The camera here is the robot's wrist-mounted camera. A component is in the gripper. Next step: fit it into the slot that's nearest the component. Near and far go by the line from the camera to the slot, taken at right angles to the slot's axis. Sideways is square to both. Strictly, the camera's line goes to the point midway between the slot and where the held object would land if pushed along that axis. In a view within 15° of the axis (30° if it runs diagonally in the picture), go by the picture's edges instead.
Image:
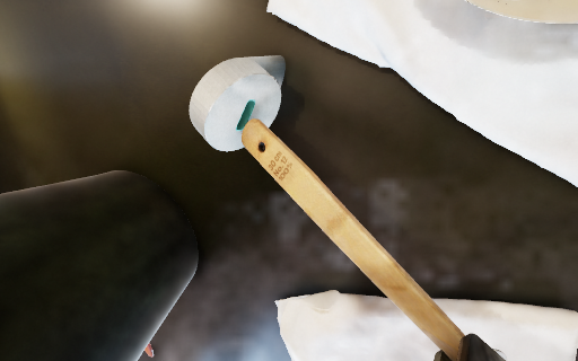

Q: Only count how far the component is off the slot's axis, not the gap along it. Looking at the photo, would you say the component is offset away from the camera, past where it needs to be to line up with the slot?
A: Yes
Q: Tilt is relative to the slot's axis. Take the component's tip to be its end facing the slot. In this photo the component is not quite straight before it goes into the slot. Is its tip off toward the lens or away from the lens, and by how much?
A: Toward the lens, 2°
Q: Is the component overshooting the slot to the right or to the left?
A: left
